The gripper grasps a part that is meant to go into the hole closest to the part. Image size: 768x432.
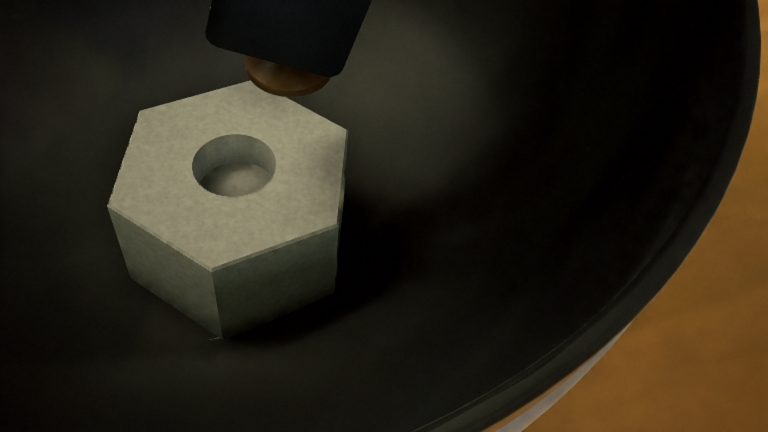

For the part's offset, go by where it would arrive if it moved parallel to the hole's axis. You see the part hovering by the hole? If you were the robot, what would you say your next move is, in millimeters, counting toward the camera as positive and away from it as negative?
+2 mm
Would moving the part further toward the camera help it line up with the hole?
Yes
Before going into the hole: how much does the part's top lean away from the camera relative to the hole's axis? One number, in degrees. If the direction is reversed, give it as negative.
0
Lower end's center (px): (289, 67)
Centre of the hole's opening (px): (234, 164)
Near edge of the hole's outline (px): (235, 196)
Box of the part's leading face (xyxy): [245, 39, 333, 98]
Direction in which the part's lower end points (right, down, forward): [-0.09, 0.61, 0.79]
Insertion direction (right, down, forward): [-0.09, 0.61, 0.79]
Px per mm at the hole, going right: 5.3
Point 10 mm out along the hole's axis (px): (230, 128)
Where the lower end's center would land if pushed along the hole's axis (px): (291, 155)
